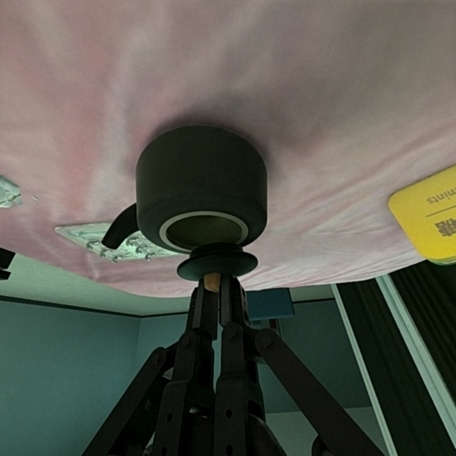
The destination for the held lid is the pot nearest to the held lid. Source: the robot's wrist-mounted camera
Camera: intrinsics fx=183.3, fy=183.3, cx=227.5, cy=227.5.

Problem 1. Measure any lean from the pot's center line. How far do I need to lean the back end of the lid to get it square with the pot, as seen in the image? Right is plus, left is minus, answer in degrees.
-3.2°
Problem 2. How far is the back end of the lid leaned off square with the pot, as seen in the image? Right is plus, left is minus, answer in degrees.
3.2°
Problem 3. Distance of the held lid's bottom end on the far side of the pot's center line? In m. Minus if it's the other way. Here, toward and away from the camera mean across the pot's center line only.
0.0246
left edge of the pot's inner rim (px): [166, 237]
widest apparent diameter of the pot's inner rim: 77 px
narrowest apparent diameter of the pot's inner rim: 36 px
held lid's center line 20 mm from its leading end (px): [219, 279]
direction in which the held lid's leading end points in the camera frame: [-0.13, -0.86, 0.50]
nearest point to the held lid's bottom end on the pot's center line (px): [205, 240]
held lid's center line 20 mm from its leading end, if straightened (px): [217, 279]
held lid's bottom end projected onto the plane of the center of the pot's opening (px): [216, 250]
